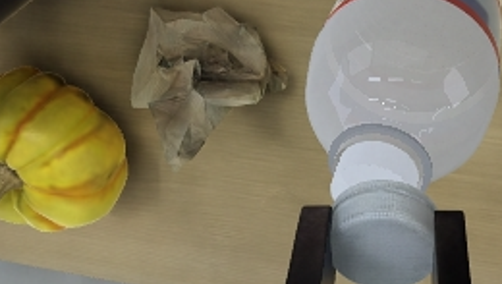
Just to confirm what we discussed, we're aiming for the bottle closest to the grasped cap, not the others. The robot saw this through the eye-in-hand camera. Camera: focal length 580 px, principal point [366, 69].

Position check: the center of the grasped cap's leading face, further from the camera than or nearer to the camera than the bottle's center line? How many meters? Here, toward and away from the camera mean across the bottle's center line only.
0.0019 m further
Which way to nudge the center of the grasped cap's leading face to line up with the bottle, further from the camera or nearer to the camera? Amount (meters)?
0.0019 m nearer
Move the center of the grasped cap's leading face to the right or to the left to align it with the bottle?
Left
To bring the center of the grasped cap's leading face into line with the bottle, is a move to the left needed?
Yes
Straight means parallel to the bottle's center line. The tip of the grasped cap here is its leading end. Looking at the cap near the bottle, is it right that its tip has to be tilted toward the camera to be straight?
Yes
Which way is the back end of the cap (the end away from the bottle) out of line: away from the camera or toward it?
Toward it
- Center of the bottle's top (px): [371, 196]
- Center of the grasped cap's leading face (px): [384, 219]
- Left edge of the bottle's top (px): [330, 185]
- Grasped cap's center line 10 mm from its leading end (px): [382, 251]
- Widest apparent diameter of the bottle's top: 85 px
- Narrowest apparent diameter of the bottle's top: 58 px
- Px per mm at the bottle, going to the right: 3.8
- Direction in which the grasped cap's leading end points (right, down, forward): [0.07, -0.54, 0.84]
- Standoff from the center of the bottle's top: 0.0048 m
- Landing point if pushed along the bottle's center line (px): [387, 205]
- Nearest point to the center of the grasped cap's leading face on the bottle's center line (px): [367, 210]
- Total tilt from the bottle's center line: 7.7°
